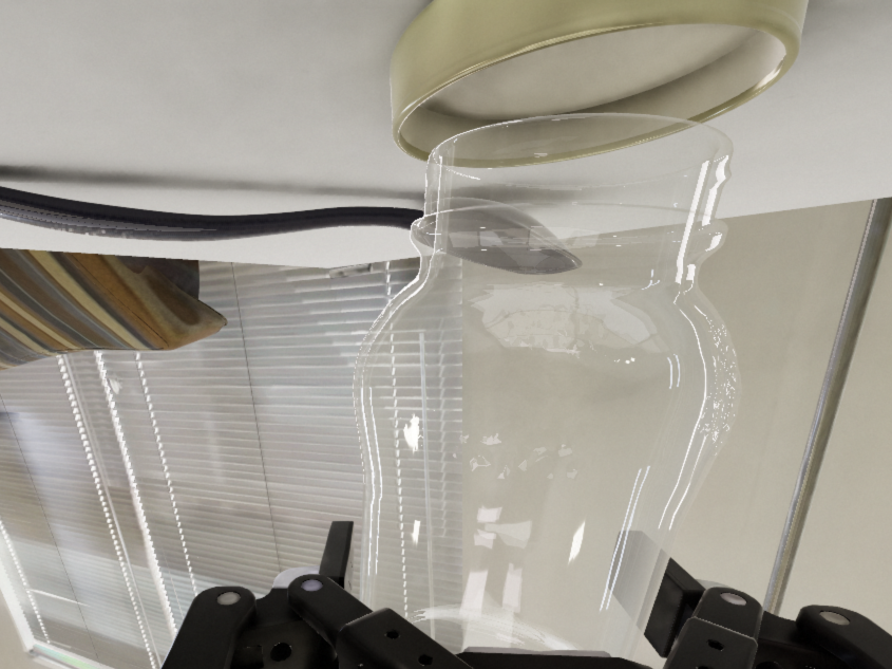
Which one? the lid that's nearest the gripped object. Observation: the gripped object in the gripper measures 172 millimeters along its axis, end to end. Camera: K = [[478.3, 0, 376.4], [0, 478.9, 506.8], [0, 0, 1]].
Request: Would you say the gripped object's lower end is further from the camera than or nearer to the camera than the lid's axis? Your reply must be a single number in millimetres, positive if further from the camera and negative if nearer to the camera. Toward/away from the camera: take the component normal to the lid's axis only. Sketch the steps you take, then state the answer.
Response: Leading end at (568, 157), lid at (568, 117)
Gap along the axis ≈ 4.1 mm
Pushed straight in, it lands at (569, 134)
Its miss has a component of 17.0 px further from the camera
Scale that way ≈ 1.54 px/mm
Offset = 17.0 / 1.54 = 11.0 mm
Answer: +11.0
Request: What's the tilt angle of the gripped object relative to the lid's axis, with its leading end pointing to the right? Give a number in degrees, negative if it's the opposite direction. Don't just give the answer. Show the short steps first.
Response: Leading end at (568, 157)
50 mm back along its center line: (527, 398)
If it were straight, that would be at (552, 398)
The difference has a component of 24.6 px to the left
At about 4.2 px/mm, that's 24.6 / 4.2 = 5.9 mm
Its rear end leans asin(5.9 / 50) = 7° that way, so its leading end points to the right
Answer: +7
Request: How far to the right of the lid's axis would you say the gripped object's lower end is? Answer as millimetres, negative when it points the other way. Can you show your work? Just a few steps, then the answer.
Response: Leading end at (568, 157), lid at (568, 117)
Gap along the axis ≈ 4.1 mm
Pushed straight in, it lands at (569, 134)
Its miss has a component of 2.5 px to the right
Scale that way ≈ 5.57 px/mm
Offset = 2.5 / 5.57 = 0.4 mm
Answer: +0.4
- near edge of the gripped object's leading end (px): (572, 110)
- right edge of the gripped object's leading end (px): (729, 152)
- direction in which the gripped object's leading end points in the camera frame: [0.04, -0.91, -0.41]
